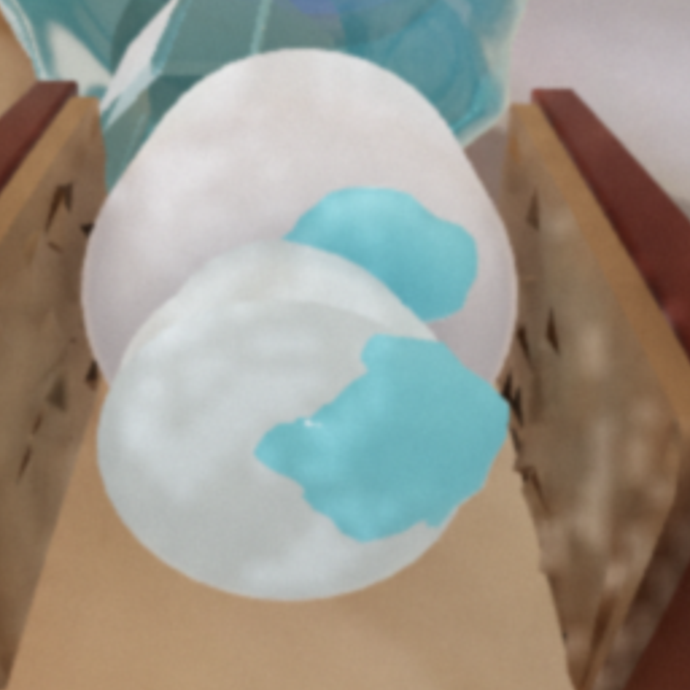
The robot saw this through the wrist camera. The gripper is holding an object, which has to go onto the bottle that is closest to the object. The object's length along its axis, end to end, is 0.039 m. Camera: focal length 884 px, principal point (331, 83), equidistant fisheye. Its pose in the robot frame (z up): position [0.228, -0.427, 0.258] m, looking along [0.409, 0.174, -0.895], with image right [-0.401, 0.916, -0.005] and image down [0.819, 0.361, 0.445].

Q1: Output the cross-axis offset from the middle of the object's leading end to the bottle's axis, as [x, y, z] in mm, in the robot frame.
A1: [3.1, -8.5, 0.0]
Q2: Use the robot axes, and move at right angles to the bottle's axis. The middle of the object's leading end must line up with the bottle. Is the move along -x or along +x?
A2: +x
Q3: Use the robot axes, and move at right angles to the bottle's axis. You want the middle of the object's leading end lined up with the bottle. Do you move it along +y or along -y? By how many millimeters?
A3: -y, 8.5 mm
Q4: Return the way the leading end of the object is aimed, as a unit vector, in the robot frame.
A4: [0.26, 0.09, -0.96]
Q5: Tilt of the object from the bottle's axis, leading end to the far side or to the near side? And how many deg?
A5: Far side, 16°
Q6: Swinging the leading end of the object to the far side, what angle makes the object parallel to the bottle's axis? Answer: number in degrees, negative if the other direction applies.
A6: -16
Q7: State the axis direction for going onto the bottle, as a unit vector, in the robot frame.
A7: [0.00, 0.00, -1.00]
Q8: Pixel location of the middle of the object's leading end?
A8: (303, 219)
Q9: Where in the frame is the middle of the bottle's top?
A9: (212, 172)
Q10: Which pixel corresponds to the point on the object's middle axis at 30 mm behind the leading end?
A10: (295, 385)
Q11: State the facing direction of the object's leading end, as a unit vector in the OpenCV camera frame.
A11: [-0.02, -0.18, 0.98]
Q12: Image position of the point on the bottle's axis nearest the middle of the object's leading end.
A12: (203, 213)
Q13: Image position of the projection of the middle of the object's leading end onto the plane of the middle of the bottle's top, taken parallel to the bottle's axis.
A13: (305, 177)
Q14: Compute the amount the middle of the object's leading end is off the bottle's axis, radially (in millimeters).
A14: 9.0 mm
